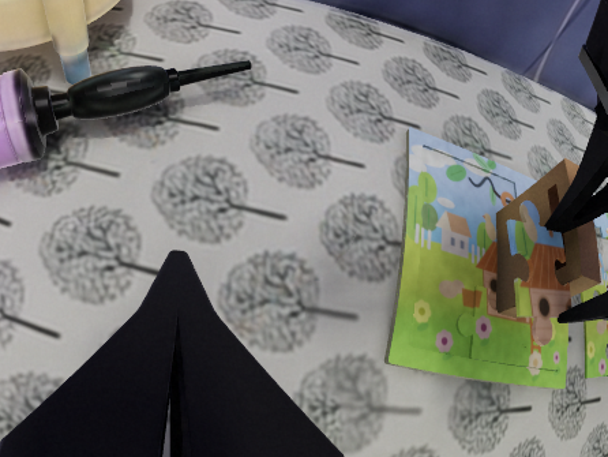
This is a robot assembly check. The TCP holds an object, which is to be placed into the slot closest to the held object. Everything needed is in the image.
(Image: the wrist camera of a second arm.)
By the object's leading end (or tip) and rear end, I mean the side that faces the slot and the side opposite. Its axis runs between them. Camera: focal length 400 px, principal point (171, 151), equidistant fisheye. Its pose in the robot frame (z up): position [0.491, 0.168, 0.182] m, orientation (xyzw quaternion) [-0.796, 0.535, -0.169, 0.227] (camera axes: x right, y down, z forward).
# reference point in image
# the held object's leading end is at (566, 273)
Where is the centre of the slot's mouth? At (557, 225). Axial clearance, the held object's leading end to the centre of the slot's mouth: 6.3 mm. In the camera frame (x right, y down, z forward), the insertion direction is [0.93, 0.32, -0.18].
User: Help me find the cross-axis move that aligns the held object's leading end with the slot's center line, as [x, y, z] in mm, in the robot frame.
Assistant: [30.9, 0.2, -8.1]

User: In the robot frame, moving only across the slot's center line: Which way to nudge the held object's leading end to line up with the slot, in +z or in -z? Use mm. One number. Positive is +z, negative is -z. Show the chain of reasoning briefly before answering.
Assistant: Move down in the image ≈ -19.5 mm, along [-0.79, -0.01, -0.61]
Move away from the camera ≈ 25.4 mm, along [0.61, 0.00, -0.79]
z: -19.5 × -0.61 + 25.4 × -0.79 = -8.2 mm
=> -8.2

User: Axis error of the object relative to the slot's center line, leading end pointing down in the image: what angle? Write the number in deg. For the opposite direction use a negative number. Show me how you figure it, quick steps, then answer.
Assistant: Leading end at (566, 273)
30 mm back along its center line: (531, 267)
If it were straight, that would be at (528, 259)
The difference has a component of 6.5 px down in the image
At about 2.38 px/mm, that's 6.5 / 2.38 = 2.7 mm
Its rear end leans asin(2.7 / 30) = 5° that way, so its leading end points up in the image
=> -5

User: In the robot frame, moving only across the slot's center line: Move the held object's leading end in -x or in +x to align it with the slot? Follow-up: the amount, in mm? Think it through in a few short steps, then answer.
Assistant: Move down in the image ≈ -19.5 mm, along [-0.79, -0.01, -0.61]
Move away from the camera ≈ 25.4 mm, along [0.61, 0.00, -0.79]
x: -19.5 × -0.79 + 25.4 × 0.61 = 30.9 mm
=> 30.9 mm +x

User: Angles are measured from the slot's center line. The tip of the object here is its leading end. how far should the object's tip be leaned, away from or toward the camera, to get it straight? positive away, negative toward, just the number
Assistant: -7°

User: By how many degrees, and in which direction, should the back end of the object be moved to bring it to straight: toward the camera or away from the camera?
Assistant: 7°, away from the camera

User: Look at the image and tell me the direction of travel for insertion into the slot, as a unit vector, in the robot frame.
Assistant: [0.01, -1.00, 0.00]

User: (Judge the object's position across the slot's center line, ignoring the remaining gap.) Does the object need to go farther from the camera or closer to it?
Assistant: Farther from the camera, by 25.4 mm.

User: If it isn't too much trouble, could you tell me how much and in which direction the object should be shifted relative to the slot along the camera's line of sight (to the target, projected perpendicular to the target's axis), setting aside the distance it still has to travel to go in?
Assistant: 25.4 mm away from the camera

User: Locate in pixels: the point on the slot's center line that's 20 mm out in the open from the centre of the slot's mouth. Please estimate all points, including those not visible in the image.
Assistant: (534, 215)

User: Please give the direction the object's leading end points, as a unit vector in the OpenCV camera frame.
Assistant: [0.97, 0.23, -0.07]

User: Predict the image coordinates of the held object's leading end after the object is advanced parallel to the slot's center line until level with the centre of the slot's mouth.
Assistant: (573, 275)

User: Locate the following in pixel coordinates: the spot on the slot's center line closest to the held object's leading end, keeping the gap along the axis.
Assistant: (550, 222)
